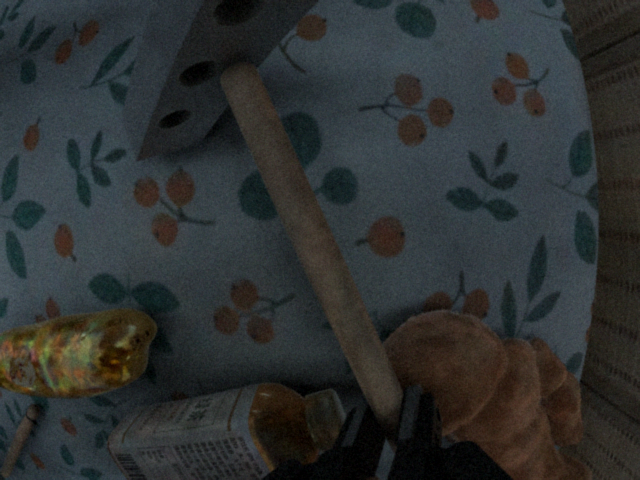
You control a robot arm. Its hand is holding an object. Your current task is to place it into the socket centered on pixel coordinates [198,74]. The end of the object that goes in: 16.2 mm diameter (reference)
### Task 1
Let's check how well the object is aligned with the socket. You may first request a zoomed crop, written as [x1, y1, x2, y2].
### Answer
[110, 10, 310, 210]
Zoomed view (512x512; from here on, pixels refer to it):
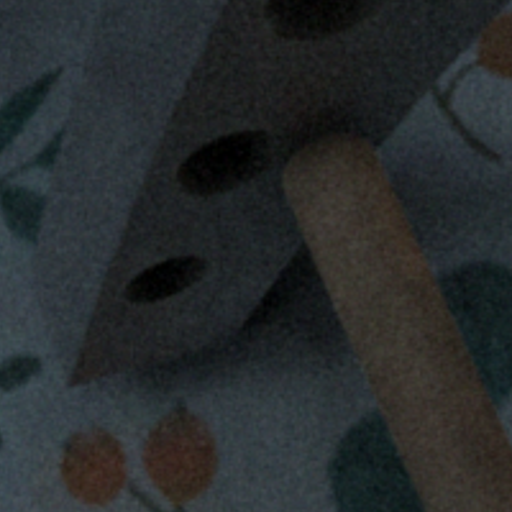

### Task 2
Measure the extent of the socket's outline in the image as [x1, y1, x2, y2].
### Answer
[175, 130, 279, 195]

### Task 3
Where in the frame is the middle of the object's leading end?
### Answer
(319,149)

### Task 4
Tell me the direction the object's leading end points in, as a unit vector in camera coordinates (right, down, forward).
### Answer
[-0.42, -0.91, -0.07]

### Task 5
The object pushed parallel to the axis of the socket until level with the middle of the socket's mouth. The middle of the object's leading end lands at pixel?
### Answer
(317,144)

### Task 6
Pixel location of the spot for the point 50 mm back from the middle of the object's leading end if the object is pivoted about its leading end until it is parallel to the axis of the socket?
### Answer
(435,412)

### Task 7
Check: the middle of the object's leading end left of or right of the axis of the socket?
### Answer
Right

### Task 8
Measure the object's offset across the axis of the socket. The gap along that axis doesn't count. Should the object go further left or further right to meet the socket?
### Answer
left

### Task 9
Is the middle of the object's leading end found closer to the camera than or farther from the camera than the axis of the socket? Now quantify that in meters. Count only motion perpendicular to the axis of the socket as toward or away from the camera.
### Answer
Farther, 0.0063 m

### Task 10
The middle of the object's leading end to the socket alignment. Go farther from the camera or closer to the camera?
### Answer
Closer

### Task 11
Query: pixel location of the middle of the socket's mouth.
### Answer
(227,164)

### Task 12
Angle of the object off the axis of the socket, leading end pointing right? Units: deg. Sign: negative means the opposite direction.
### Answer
0

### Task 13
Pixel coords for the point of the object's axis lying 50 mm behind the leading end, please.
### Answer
(438,410)

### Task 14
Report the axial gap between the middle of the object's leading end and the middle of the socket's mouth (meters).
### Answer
0.0011 m
